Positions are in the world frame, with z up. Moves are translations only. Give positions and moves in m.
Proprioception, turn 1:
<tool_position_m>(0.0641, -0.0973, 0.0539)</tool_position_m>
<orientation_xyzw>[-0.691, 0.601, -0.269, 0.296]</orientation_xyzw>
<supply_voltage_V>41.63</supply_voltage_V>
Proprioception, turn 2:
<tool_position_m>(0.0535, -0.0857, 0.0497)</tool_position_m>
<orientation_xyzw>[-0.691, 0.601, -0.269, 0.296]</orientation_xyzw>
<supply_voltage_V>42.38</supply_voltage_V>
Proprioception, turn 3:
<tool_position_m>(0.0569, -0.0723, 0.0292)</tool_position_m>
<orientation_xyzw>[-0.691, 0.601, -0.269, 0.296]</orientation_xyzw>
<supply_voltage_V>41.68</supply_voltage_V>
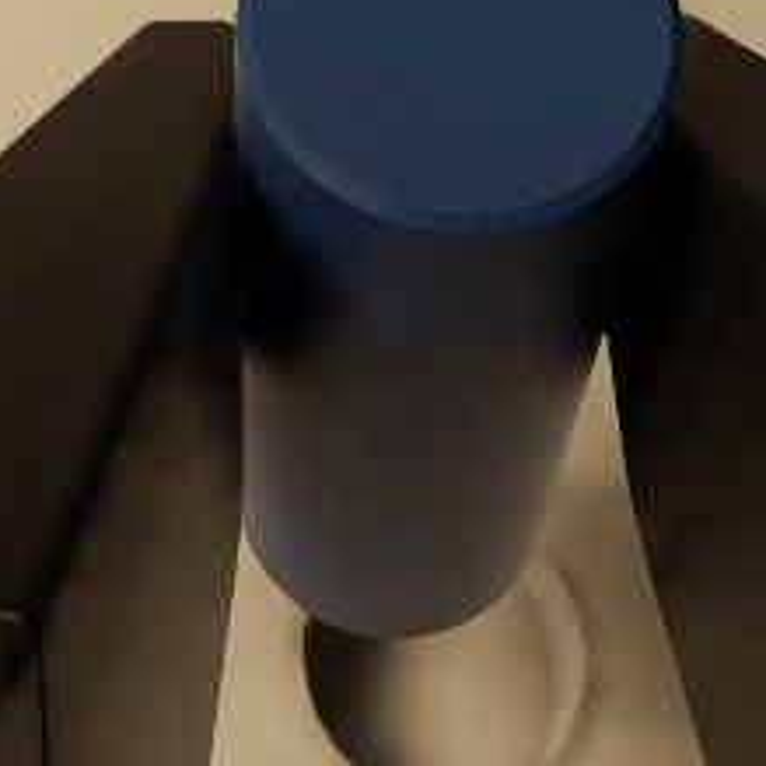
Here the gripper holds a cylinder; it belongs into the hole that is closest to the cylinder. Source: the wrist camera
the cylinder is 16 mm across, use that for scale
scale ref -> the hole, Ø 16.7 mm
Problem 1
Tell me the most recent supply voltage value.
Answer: 41.68 V
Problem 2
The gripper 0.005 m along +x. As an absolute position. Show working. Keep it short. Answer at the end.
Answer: Now at (0.0569, -0.0723, 0.0292)
Move by (0.0050, 0.0000, 0.0000)
x: 0.0569 + 0.0050 = 0.0619
y: -0.0723 + 0.0000 = -0.0723
z: 0.0292 + 0.0000 = 0.0292
Answer: (0.0619, -0.0723, 0.0292)
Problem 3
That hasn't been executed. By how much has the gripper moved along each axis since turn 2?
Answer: (0.0034, 0.0134, -0.0205)
